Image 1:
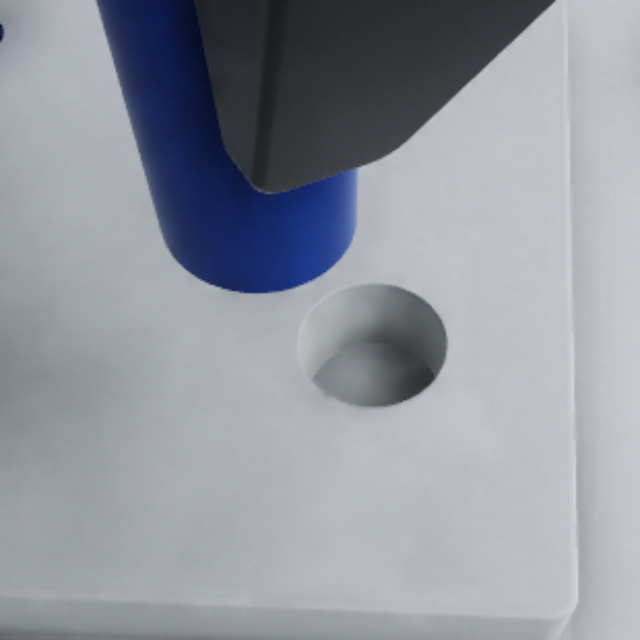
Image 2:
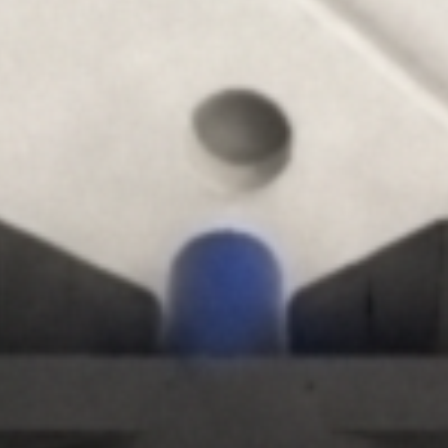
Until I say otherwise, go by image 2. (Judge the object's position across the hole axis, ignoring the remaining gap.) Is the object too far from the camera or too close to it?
Too far from the camera, by 10.8 mm.
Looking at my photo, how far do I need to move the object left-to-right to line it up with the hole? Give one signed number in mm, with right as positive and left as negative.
-2.0 mm
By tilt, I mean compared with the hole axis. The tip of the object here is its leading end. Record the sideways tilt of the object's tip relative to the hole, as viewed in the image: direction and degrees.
Left, 3°
